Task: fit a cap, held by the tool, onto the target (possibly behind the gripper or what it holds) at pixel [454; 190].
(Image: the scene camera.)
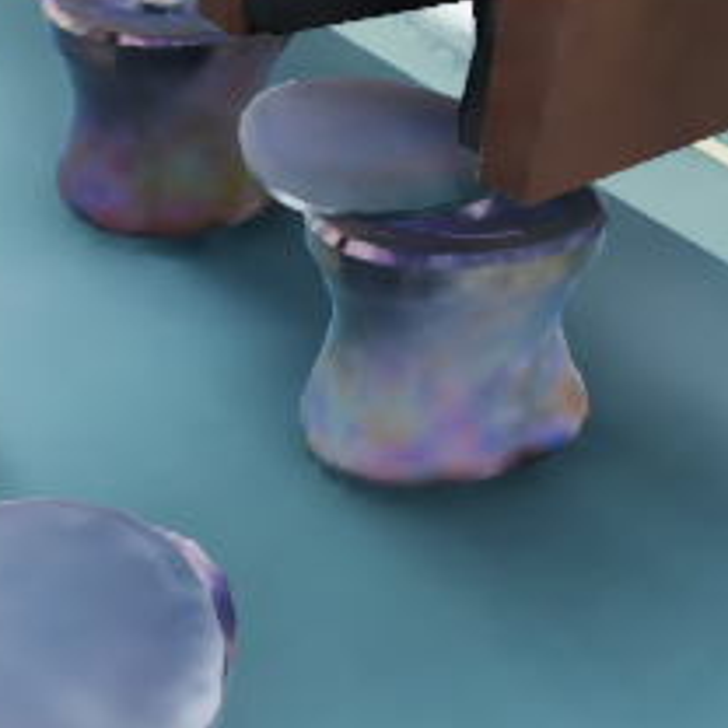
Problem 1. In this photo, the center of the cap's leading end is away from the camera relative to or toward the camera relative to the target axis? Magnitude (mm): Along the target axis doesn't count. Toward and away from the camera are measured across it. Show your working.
Bottom at [380, 151], target at [454, 190]
Gap along the axis ≈ 5.6 mm
Pushed straight on, it lands at [378, 220]
Its miss has a component of 33.8 px toward the camera
Scale that way ≈ 6.01 px/mm
Offset = 33.8 / 6.01 = 5.6 mm
Final answer: 5.6 mm toward
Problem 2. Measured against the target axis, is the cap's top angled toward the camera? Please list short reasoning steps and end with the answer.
Bottom at [380, 151]
10 mm back along its center line: [388, 21]
If it were straight, that would be at [385, 18]
The difference has a component of 2.5 px toward the camera
At about 4.95 px/mm, that's 2.5 / 4.95 = 0.5 mm
Its top leans asin(0.5 / 10) = 3° that way, so its bottom points away from the camera
Final answer: Yes
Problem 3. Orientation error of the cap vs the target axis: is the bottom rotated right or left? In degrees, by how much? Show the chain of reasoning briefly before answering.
Bottom at [380, 151]
10 mm back along its center line: [388, 21]
If it were straight, that would be at [385, 18]
The difference has a component of 3.6 px right
At about 15.5 px/mm, that's 3.6 / 15.5 = 0.2 mm
Its top leans asin(0.2 / 10) = 1° that way, so its bottom points left
Final answer: 1 degree left
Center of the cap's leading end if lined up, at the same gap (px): [459, 125]
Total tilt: 3 degrees
